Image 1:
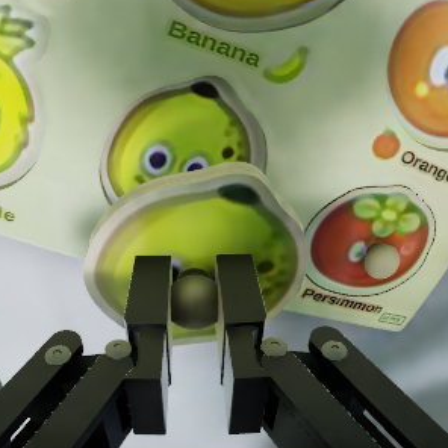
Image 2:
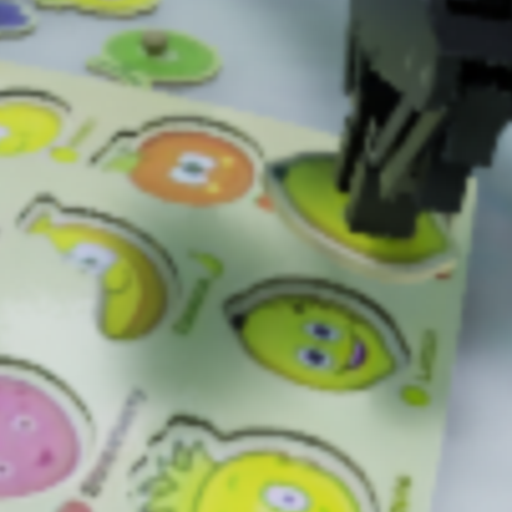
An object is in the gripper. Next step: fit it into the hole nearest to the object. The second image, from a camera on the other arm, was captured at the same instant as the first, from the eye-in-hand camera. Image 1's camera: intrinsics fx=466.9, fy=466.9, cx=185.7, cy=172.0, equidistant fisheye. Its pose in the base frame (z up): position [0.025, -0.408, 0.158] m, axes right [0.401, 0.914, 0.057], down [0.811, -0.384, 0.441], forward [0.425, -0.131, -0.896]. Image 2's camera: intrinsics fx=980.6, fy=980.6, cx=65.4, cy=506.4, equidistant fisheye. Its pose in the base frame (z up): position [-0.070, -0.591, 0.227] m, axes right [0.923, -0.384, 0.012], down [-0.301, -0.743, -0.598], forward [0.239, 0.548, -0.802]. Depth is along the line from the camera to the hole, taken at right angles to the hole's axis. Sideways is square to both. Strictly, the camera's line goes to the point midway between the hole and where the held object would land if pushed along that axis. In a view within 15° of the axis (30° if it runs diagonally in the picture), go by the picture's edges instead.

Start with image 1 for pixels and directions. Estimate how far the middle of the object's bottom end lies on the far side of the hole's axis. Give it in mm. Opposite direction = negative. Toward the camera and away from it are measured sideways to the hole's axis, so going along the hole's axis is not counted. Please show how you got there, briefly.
Image 1: leading end at [195, 265], hole at [184, 169]
Image 2: leading end at [359, 218], hole at [318, 330]
Let g be the gap along the axis, d the offset away from image 1's camera, and s the offset to the right in image 1
s ≈ -0.4 mm
In image 1 it looks 21.4 mm out along the axis: 0.44 g + 0.9 d = 21.4
In image 2 it looks 32.5 mm out along the axis: 0.76 g + 0.28 d + 0.59 s = 32.5
Solving: g = 41.9 mm, d = 3.3 mm
Final answer: 3.3
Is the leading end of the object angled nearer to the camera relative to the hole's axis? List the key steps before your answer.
If it were straight, the object would be seen about 38° from end-on
It's seen about 47° from end-on
Its tail end leans 47 - 38 = 9° further from the camera, so its leading end points nearer to the camera
Final answer: yes
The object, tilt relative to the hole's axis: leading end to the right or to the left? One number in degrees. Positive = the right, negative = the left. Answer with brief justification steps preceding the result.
Leading end at [195, 265]
10 mm back along its center line: [196, 300]
If it were straight, that would be at [198, 294]
The difference has a component of 3.2 px to the left
At about 4.85 px/mm, that's 3.2 / 4.85 = 0.7 mm
Its tail end leans asin(0.7 / 10) = 4° that way, so its leading end points to the right
Final answer: 4
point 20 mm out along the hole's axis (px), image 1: [188, 203]
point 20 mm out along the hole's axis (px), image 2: [332, 279]
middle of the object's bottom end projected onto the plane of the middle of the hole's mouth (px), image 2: [329, 330]
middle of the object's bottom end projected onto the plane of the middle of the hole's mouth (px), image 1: [184, 179]
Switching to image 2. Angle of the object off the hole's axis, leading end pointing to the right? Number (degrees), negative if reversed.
-10
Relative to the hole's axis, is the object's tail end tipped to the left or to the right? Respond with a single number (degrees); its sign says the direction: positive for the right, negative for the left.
10
